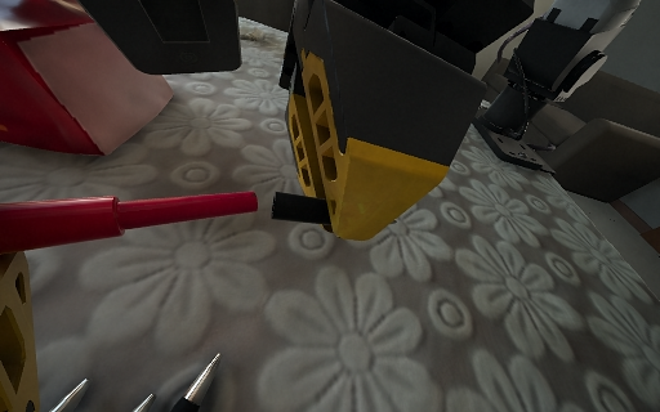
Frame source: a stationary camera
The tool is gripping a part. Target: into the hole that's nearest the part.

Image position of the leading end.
(254, 201)
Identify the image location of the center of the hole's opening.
(273, 205)
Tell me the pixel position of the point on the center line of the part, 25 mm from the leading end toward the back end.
(167, 211)
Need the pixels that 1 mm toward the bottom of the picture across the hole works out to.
2.7
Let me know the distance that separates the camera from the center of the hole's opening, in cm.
7.9 cm
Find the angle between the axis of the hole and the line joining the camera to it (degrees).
85.9
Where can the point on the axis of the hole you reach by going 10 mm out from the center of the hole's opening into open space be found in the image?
(244, 201)
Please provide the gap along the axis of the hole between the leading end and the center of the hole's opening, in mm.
6.7
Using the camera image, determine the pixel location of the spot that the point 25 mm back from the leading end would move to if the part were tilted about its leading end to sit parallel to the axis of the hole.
(172, 191)
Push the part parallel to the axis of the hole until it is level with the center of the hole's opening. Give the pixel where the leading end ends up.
(273, 204)
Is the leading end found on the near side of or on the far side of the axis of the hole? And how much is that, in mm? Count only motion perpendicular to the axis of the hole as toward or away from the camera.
Unclear from this view: somewhere between 19.0 mm to the near side and 8.0 mm to the far side. I'd look again from closer, or from another side.
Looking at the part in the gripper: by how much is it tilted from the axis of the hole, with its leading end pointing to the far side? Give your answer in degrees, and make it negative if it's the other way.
17.2
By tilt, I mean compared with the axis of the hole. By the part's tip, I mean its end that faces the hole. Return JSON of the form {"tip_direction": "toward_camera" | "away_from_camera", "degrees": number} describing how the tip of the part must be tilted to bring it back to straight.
{"tip_direction": "toward_camera", "degrees": 17.2}
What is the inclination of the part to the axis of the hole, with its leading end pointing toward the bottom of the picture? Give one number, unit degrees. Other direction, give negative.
-14.0
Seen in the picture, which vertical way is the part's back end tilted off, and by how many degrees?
Down, 14.0°
